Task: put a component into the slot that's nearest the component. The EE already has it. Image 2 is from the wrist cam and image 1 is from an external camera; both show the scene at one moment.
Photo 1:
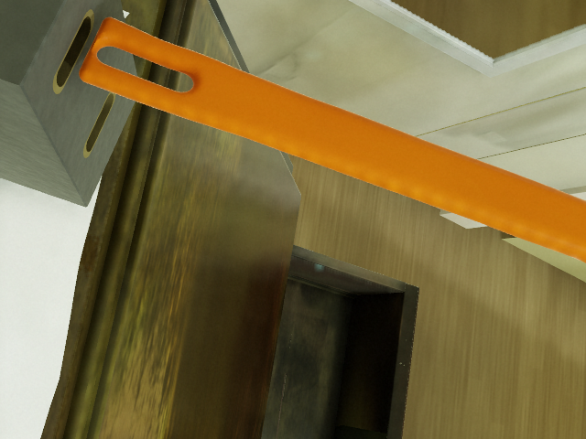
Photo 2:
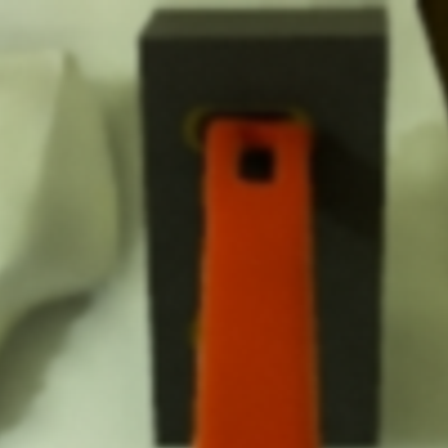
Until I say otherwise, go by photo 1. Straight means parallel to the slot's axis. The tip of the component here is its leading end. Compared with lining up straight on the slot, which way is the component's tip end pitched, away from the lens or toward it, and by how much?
Toward the lens, 10.1°
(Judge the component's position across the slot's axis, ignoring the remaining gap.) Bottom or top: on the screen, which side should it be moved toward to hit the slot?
bottom
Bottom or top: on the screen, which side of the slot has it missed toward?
top
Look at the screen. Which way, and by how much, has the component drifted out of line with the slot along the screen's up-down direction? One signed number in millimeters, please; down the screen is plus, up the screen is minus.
-3 mm
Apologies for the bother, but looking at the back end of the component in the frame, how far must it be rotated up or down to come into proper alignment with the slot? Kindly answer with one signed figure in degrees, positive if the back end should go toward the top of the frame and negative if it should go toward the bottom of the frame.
+2.2°
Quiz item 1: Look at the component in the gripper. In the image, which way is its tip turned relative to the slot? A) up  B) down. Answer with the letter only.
A
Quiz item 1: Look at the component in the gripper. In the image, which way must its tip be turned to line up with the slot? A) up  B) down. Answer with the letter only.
B
